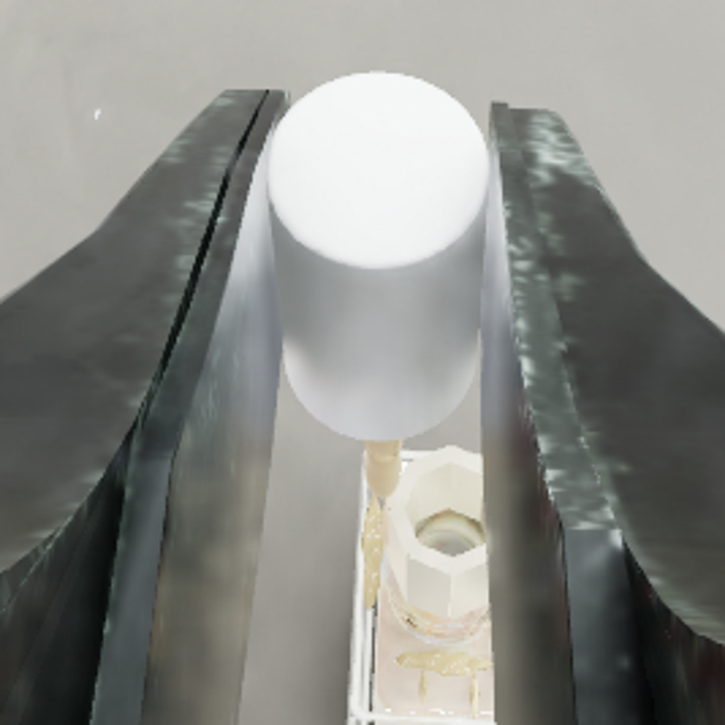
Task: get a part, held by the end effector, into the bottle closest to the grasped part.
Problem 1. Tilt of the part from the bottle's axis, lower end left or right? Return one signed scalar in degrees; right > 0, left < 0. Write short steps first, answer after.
Lower end at [383, 484]
50 mm back along its center line: [377, 201]
If it were straight, that would be at [377, 268]
The difference has a component of 1.9 px left
At about 14.8 px/mm, that's 1.9 / 14.8 = 0.1 mm
Its rear end leans asin(0.1 / 50) = 0° that way
Final answer: 0
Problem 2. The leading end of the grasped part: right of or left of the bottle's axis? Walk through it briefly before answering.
Lower end at [383, 484], bottle at [451, 509]
Gap along the axis ≈ 1.3 mm
Pushed straight in, it lands at [383, 488]
Its miss has a component of 68.3 px left
Scale that way ≈ 11.33 px/mm
Offset = 68.3 / 11.33 = 6.0 mm
Final answer: Left
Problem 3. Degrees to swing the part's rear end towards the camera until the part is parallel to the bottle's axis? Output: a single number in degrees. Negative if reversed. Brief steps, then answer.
Lower end at [383, 484]
50 mm back along its center line: [377, 201]
If it were straight, that would be at [377, 268]
The difference has a component of 68.7 px farther from the camera
At about 13.87 px/mm, that's 68.7 / 13.87 = 5.0 mm
Its rear end leans asin(5.0 / 50) = 6° that way, so its lower end points closer to the camera
Final answer: 6
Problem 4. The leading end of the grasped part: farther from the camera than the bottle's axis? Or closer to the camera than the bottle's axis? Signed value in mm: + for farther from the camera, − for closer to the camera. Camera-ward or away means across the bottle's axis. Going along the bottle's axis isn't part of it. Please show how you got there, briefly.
Lower end at [383, 484], bottle at [451, 509]
Gap along the axis ≈ 1.3 mm
Pushed straight in, it lands at [383, 488]
Its miss has a component of 18.7 px farther from the camera
Scale that way ≈ 11.44 px/mm
Offset = 18.7 / 11.44 = 1.6 mm
Final answer: 1.6
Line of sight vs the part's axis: 22°
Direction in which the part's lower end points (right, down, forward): [0.01, 0.63, 0.78]
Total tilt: 6°
